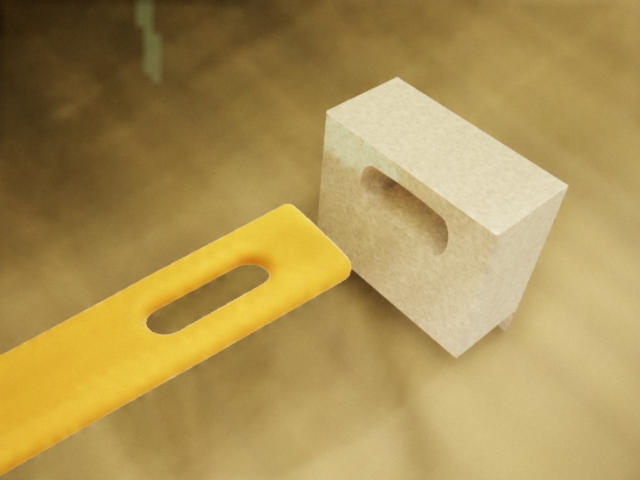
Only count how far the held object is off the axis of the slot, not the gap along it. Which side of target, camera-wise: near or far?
Near.

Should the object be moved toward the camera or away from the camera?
away from the camera

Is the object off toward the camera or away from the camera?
toward the camera

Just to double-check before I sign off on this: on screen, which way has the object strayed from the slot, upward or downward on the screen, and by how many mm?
Upward, 4.2 mm

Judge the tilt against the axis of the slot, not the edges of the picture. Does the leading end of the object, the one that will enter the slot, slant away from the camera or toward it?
toward

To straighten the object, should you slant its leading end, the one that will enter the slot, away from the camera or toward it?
away

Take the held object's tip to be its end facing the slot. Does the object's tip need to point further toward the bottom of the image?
No

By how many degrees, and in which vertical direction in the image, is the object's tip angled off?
2° down

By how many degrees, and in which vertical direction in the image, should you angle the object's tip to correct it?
2° up
